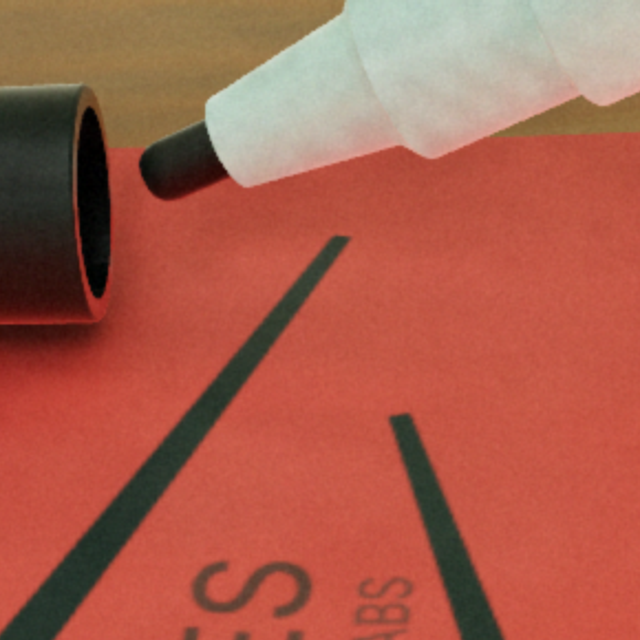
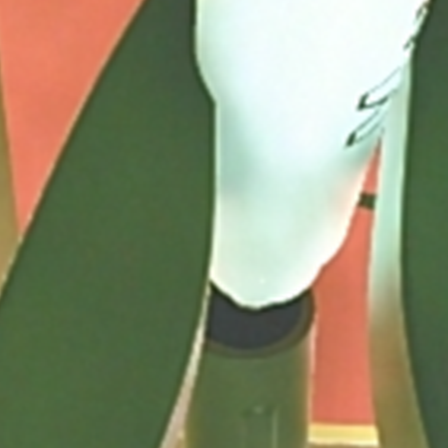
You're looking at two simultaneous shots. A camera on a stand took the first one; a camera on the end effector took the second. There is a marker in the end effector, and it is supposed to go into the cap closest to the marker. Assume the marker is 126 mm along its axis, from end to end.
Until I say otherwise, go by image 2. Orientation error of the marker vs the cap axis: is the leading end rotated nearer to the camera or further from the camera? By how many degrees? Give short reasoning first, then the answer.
If it were straight, the marker would be seen about 41° from end-on
It's seen about 16° from end-on
Its rear end leans 41 - 16 = 25° nearer to the camera, so its leading end points further from the camera
=> Further, 25°
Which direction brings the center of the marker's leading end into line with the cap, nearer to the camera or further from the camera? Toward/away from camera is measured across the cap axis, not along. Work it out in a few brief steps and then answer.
Image 2: leading end at (250, 293), cap at (245, 304)
Image 1: leading end at (149, 178), cap at (94, 203)
Let g be the gap along the axis, d the offset away from image 2's camera, and s the offset to the right in image 2
s ≈ 0.5 mm
In image 2 it looks 1.1 mm out along the axis: 0.65 g + 0.76 d = 1.1
In image 1 it looks 3.6 mm out along the axis: 0.98 g + 0.08 d - 0.15 s = 3.6
Solving: g = 3.9 mm, d = -1.9 mm
=> Further
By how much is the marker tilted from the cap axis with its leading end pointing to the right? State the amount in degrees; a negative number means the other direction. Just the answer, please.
-3
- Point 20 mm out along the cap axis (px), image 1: (406, 192)
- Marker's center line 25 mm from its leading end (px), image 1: (497, 22)
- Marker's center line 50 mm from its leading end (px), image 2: (287, 116)
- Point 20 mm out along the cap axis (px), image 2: (245, 171)
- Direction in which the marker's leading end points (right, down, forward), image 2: [0.01, 0.43, 0.90]
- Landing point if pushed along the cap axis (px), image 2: (250, 317)
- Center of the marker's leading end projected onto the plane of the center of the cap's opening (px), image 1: (89, 181)
